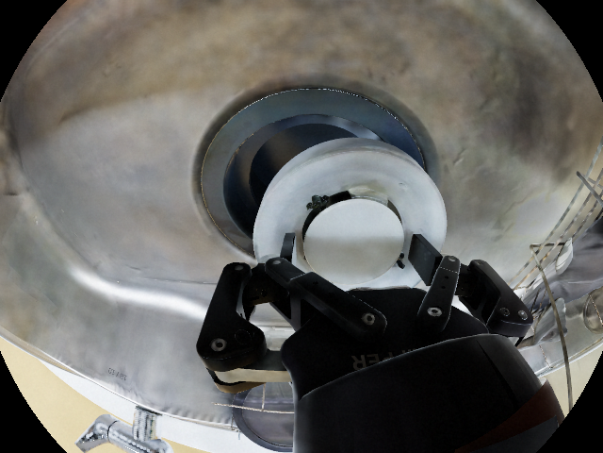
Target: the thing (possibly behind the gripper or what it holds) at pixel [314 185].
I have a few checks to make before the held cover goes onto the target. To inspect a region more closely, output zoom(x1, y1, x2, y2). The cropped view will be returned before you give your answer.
zoom(120, 0, 460, 340)
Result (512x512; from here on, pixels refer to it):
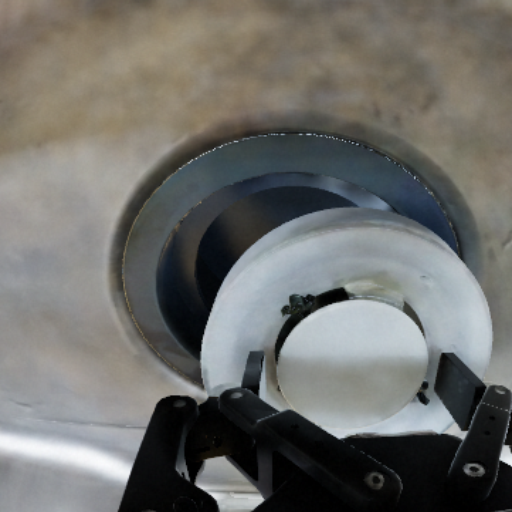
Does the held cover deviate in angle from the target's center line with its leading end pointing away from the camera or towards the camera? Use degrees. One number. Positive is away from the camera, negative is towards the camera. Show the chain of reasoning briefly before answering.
If it were straight, the held cover would be seen about 49° from end-on
It's seen about 34° from end-on
Its rear end leans 49 - 34 = 15° towards the camera, so its leading end points away from the camera
=> 15
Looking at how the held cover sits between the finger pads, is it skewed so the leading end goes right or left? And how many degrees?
0°
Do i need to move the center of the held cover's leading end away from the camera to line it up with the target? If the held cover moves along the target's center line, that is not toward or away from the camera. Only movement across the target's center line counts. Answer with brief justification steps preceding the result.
Leading end at (351, 351), target at (293, 279)
Gap along the axis ≈ 51.6 mm
Pushed straight on, it lands at (339, 289)
Its miss has a component of 15.0 px away from the camera
Scale that way ≈ 1.32 px/mm
Offset = 15.0 / 1.32 = 11.4 mm
=> No
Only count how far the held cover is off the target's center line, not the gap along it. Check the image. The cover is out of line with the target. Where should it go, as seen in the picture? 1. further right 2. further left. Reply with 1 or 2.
2
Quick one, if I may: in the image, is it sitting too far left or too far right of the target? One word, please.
right
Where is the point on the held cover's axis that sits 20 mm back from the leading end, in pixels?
(358, 374)
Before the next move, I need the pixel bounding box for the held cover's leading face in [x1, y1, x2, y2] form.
[209, 207, 477, 446]
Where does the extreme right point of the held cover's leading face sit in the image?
(477, 332)
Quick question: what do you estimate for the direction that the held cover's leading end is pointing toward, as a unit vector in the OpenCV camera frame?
[0.03, -0.50, 0.86]
